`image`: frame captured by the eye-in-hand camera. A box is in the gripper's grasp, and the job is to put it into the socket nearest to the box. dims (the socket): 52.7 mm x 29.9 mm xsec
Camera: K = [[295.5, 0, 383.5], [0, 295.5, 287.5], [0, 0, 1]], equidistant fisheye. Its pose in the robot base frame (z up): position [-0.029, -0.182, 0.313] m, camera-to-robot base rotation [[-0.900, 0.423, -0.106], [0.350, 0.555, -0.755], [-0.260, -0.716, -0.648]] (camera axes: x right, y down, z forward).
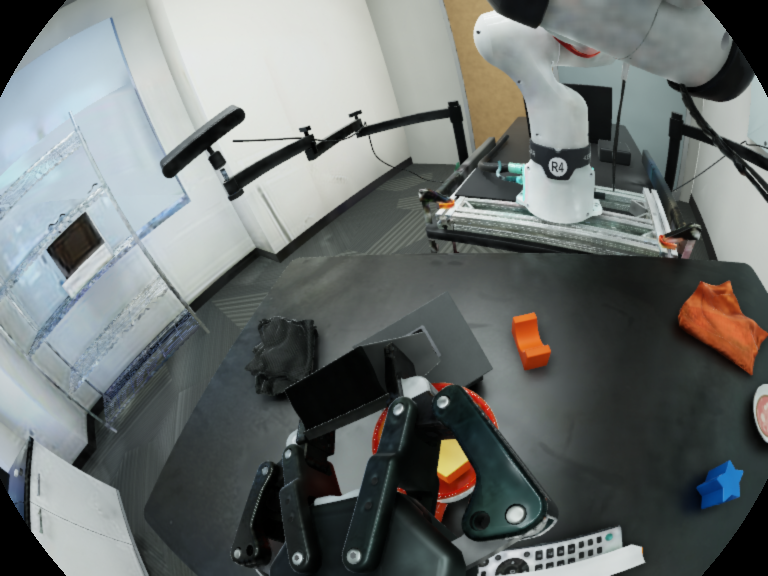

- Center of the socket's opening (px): (404, 356)
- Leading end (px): (407, 360)
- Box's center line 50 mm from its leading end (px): (387, 370)
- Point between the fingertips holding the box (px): (355, 373)
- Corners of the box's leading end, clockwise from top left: (374, 359), (424, 330), (441, 360), (390, 388)
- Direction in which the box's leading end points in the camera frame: [0.35, 0.09, 0.93]
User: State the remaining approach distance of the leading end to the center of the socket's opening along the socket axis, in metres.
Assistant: Can't tell exactly when looking along the axis: probably 0.0000 to 0.0280 m. A side view would settle it.
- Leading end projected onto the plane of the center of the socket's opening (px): (407, 358)
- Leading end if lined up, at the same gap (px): (404, 358)
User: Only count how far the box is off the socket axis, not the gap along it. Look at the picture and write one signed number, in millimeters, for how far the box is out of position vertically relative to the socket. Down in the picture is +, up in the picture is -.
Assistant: +2.0 mm
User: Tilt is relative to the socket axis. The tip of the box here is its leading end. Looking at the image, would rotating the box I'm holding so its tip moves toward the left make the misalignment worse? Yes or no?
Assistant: No
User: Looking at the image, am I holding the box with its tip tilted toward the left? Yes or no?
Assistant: No
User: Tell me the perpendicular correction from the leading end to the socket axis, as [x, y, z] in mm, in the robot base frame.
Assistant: [1.5, -2.4, 1.7]
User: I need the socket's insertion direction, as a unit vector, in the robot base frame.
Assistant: [-0.13, -0.62, -0.77]
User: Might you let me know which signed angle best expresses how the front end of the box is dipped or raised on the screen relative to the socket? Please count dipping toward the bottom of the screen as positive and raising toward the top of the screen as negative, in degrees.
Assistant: -3°
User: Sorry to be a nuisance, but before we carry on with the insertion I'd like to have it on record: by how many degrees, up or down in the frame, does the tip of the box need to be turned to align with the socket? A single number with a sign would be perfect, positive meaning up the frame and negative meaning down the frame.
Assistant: -3°
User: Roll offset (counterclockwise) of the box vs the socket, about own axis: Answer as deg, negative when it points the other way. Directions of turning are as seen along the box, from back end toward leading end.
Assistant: 0
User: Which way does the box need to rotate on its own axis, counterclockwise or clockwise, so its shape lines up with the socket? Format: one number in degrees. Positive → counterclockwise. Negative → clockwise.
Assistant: 0
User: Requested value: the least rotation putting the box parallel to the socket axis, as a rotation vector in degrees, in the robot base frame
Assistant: [-3, -11, 9]
